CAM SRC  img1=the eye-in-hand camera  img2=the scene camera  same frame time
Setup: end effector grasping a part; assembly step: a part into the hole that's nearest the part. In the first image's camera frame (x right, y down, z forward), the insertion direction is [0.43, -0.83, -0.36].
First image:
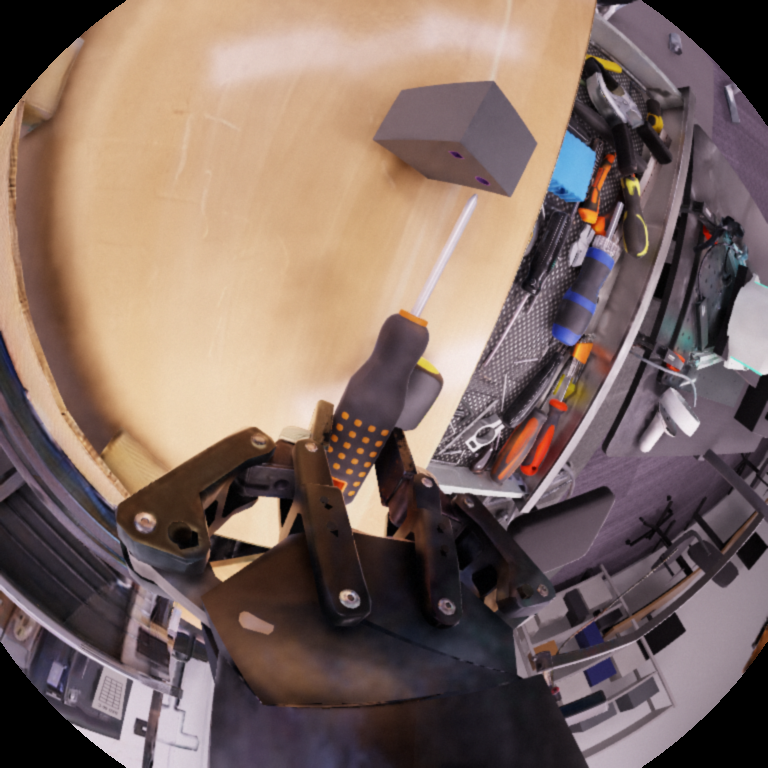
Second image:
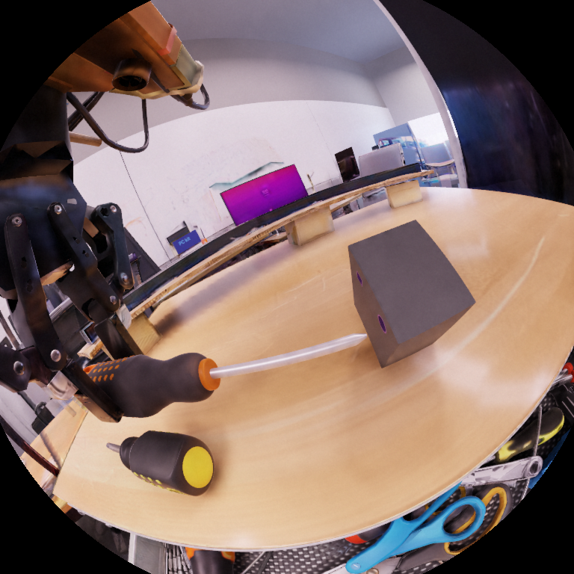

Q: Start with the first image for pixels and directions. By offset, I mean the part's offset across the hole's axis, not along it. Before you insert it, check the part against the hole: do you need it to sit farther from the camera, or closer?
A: Closer
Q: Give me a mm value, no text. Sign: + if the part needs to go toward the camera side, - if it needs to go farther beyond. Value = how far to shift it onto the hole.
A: 1.7
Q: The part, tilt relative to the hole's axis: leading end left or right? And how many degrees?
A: 0°
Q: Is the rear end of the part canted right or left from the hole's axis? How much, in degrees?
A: 0°
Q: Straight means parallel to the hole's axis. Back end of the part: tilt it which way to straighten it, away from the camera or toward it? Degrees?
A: Away from the camera, 5°
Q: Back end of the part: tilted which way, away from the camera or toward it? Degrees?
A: Toward the camera, 5°
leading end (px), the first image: (476, 194)
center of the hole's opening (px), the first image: (482, 181)
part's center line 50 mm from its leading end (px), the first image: (426, 292)
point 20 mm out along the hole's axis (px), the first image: (463, 218)
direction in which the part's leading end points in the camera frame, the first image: [0.43, -0.85, -0.29]
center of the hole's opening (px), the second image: (381, 323)
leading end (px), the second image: (366, 335)
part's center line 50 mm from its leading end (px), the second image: (237, 370)
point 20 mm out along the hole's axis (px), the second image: (330, 344)
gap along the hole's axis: 6.7 mm
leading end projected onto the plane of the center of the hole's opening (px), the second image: (383, 328)
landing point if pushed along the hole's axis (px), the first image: (482, 182)
